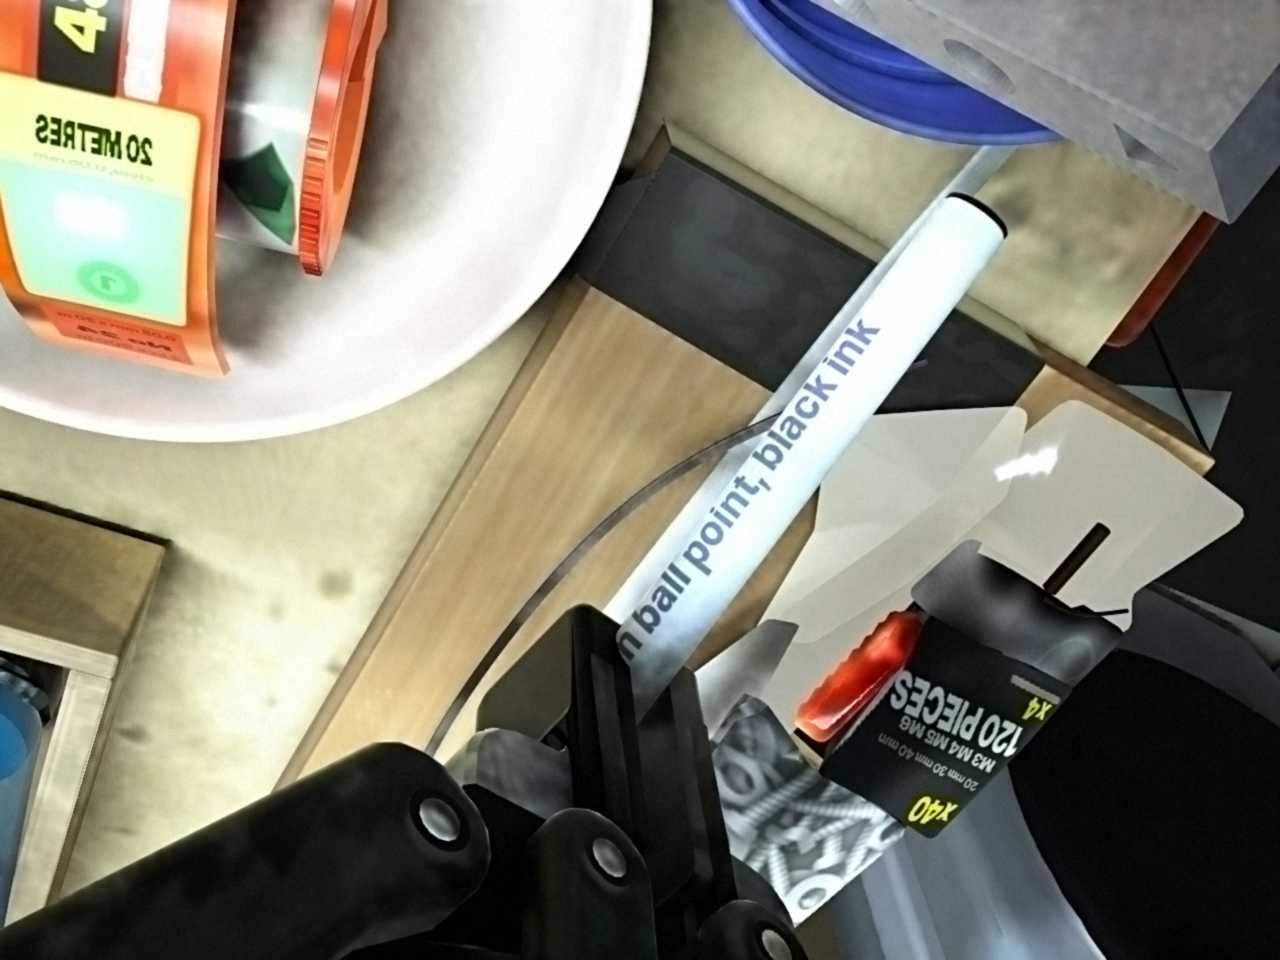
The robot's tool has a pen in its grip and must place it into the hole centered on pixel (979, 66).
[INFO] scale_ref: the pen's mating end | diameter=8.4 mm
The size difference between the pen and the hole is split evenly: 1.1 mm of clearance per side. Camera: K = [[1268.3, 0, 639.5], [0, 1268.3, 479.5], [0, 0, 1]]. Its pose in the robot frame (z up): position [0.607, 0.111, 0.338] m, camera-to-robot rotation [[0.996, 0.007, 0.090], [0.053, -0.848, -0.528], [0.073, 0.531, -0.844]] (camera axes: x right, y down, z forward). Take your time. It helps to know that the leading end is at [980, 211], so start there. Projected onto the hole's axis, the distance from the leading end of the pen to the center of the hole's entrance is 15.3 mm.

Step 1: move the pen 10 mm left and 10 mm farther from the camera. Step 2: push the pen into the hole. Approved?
Not yet. Swing the pen's rear end 6° farther from the camera, pivoting on its leading end. Then make that move, and push it straight in.
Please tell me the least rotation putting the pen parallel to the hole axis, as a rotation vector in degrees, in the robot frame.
[5, -3, 3]
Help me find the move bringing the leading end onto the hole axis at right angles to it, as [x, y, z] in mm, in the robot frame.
[-5.8, 0.0, -13.4]
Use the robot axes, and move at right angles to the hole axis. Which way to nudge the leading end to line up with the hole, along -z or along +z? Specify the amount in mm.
-z, 13 mm
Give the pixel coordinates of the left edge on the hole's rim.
[943, 40]
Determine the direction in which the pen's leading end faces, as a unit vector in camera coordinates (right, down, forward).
[0.60, -0.80, -0.05]
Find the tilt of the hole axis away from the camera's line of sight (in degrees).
76°
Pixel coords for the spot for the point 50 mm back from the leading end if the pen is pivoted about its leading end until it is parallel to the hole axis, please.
[719, 554]
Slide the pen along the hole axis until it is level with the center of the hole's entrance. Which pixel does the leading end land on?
[1065, 98]
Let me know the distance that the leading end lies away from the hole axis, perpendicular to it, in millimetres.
15 mm
